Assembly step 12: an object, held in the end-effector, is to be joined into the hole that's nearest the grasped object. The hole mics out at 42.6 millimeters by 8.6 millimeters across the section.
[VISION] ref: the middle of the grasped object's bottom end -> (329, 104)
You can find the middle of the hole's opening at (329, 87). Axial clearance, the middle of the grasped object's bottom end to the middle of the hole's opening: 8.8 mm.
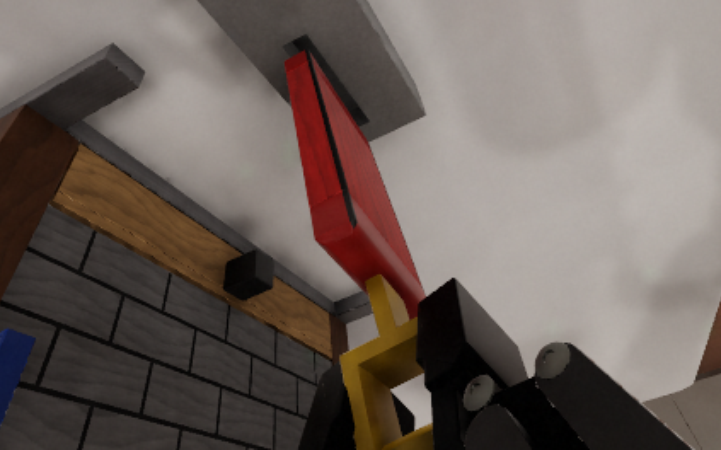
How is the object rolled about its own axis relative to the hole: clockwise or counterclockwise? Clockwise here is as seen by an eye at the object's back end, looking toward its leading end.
clockwise
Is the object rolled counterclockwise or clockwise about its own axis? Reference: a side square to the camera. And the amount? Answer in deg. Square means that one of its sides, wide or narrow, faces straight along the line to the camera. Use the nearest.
15° counterclockwise
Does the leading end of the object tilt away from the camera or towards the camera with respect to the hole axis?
away
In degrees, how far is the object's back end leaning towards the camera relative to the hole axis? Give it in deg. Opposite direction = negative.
+5
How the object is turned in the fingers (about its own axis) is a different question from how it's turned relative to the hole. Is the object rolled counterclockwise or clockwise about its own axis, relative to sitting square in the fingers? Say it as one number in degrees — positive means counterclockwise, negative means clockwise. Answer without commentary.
-15
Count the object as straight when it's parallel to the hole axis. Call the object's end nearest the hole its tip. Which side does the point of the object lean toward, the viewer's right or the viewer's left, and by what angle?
The viewer's left, 6°
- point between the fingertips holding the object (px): (415, 360)
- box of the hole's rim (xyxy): [281, 33, 370, 131]
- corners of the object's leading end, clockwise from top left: (283, 60), (307, 46), (368, 140), (347, 151)
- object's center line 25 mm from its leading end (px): (344, 153)
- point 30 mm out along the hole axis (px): (337, 151)
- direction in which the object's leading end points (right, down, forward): [-0.25, -0.55, 0.79]
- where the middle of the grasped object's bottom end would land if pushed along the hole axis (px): (327, 87)
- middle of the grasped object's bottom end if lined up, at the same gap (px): (331, 104)
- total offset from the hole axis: 0.8 mm
